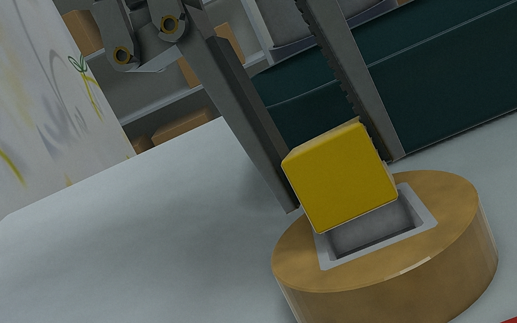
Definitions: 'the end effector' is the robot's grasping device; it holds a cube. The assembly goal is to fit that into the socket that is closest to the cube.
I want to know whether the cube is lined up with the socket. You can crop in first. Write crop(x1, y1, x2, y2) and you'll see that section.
crop(290, 120, 490, 320)
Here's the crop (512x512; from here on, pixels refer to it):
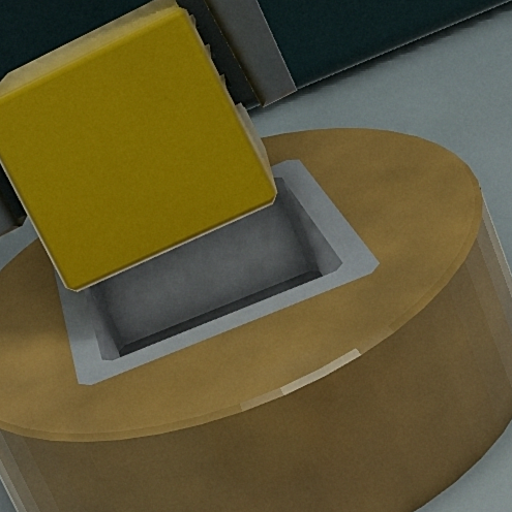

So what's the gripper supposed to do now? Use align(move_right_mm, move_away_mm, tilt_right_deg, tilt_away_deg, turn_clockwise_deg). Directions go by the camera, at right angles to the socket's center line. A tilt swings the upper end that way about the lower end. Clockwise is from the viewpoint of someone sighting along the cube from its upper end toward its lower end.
align(0.7, -2.0, 4, -11, -6)

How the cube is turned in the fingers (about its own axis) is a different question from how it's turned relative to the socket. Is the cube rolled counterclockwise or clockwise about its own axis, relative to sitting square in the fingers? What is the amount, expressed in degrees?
Counterclockwise, 0.1°

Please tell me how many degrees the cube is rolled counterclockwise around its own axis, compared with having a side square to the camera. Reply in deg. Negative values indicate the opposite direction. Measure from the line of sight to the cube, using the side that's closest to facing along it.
-7.0

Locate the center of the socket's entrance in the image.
[197, 262]

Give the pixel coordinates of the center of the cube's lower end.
[174, 220]

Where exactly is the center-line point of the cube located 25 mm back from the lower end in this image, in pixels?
[89, 56]

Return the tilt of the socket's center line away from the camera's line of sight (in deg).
63.9°

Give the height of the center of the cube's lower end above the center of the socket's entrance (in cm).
0.6 cm

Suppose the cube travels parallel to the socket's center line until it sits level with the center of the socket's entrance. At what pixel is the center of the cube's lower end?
[190, 258]
